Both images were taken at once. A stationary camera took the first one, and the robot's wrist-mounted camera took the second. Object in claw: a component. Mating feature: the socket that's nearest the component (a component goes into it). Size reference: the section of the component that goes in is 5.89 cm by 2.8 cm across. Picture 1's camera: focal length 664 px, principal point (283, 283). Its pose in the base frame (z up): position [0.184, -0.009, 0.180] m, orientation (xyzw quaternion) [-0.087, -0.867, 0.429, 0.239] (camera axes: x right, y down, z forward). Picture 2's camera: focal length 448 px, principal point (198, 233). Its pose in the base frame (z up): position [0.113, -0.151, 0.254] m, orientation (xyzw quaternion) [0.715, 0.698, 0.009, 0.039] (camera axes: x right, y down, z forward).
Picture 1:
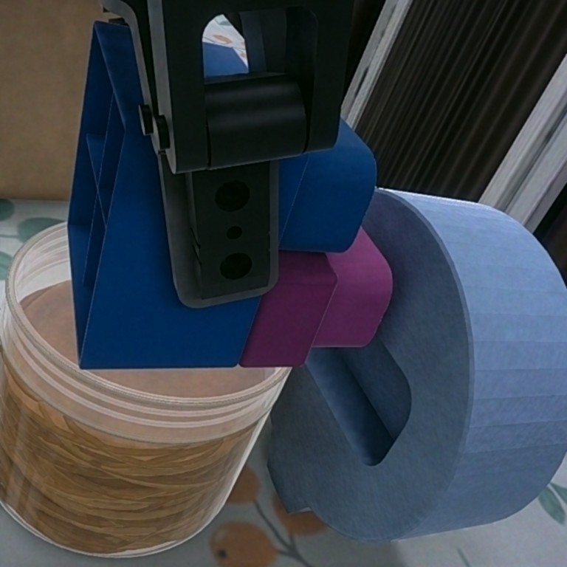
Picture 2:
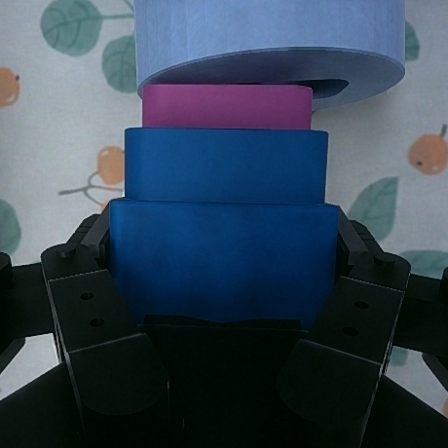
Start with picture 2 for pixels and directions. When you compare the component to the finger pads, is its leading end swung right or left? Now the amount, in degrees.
0°
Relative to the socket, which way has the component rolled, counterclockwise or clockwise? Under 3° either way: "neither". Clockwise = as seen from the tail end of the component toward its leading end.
neither
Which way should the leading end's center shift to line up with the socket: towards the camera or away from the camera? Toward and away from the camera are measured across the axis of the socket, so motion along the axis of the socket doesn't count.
Away
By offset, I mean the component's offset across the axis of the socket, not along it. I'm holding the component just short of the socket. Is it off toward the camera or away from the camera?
It's off toward the camera.
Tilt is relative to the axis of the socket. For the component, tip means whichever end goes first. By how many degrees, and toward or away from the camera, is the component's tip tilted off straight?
3 degrees, toward the camera.
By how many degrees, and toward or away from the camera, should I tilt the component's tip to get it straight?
3 degrees, away from the camera.
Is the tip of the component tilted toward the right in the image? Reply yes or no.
yes
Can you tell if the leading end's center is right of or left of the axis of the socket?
Left
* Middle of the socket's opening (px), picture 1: (344, 359)
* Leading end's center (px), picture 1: (340, 257)
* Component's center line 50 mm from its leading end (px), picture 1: (177, 245)
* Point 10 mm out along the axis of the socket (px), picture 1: (316, 360)
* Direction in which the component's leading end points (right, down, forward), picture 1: [0.91, 0.05, 0.42]
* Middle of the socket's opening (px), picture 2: (265, 92)
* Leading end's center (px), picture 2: (226, 91)
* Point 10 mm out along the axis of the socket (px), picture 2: (266, 117)
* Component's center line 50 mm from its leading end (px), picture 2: (221, 229)
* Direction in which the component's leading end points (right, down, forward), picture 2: [0.03, -0.99, -0.12]
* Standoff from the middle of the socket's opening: 0.50 cm
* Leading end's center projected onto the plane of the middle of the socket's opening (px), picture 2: (226, 76)
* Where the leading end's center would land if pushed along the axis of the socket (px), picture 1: (354, 258)
